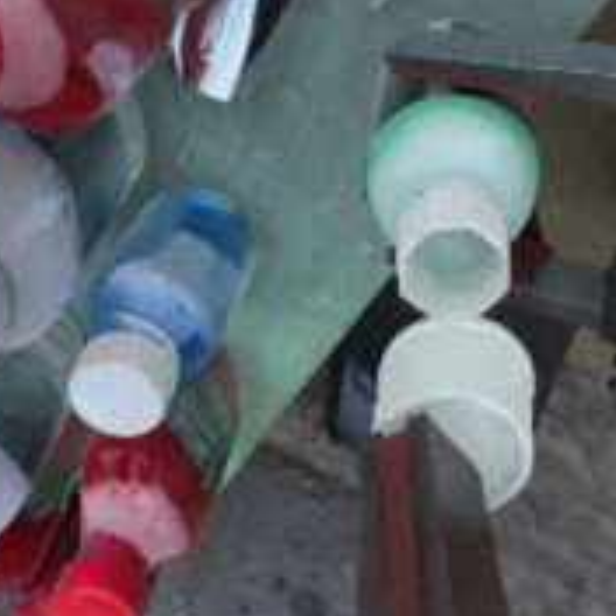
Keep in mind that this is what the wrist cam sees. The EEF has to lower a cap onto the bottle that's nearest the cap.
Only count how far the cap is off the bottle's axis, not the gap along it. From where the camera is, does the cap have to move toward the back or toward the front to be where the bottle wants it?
front
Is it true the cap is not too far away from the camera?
No
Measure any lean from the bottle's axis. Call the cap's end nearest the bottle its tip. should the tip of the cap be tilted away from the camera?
no
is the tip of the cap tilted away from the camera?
yes
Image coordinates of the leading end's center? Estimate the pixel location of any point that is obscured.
(456, 376)
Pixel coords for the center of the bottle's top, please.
(453, 272)
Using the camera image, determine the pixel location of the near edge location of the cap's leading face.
(455, 310)
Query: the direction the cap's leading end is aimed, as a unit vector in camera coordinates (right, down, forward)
[0.10, -0.57, 0.82]
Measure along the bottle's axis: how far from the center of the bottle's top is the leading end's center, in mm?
22.5 mm
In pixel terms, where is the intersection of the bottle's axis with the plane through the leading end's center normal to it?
(454, 332)
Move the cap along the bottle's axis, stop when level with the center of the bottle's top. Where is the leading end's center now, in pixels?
(454, 315)
